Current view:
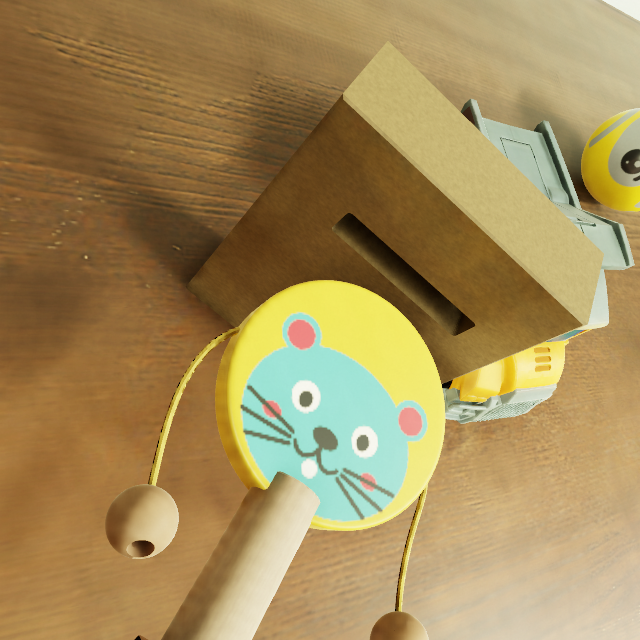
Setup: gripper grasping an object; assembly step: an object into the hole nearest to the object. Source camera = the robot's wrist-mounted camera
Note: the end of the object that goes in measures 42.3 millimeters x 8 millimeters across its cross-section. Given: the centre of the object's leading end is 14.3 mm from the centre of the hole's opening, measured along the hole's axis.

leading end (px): [386, 311]
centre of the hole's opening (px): [404, 277]
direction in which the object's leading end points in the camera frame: [0.45, -0.74, 0.50]
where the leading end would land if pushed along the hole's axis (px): [407, 271]
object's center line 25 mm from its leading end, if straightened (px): [342, 394]
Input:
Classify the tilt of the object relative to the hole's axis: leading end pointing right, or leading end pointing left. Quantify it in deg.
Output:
right, 0.6°
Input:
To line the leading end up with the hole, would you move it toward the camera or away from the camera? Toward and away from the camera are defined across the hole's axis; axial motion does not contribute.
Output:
away
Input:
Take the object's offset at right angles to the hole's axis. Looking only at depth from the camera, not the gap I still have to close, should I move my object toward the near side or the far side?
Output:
Toward the far side.
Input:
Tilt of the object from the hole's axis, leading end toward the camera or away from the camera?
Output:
toward
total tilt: 5.7°
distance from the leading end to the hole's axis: 2.4 mm
